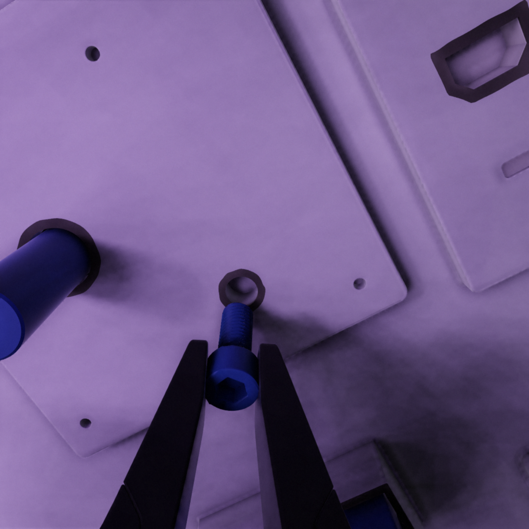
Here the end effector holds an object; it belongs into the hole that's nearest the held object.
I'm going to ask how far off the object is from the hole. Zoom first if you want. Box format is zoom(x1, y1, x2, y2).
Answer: zoom(170, 220, 350, 400)
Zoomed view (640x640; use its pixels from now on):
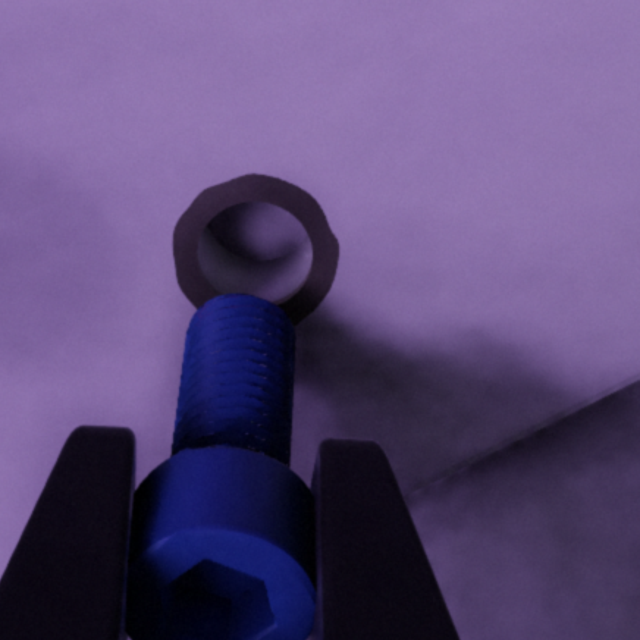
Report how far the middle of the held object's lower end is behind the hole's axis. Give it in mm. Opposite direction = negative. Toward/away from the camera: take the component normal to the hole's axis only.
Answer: 4.5
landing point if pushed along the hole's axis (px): x=243, y=309
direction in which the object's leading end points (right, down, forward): [0.01, -0.50, 0.87]
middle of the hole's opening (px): x=254, y=255
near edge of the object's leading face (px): x=245, y=287
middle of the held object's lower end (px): x=241, y=333
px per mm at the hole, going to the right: 13.1
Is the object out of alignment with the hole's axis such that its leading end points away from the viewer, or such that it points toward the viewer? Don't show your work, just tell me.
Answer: toward
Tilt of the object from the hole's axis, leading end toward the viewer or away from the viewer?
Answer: toward
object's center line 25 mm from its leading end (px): x=220, y=563
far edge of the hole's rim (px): x=249, y=308
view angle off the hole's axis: 22°
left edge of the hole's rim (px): x=196, y=250
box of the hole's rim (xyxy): [197, 201, 313, 308]
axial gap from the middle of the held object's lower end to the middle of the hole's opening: 4.4 mm
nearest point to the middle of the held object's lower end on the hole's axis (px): x=252, y=278
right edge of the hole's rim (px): x=313, y=261
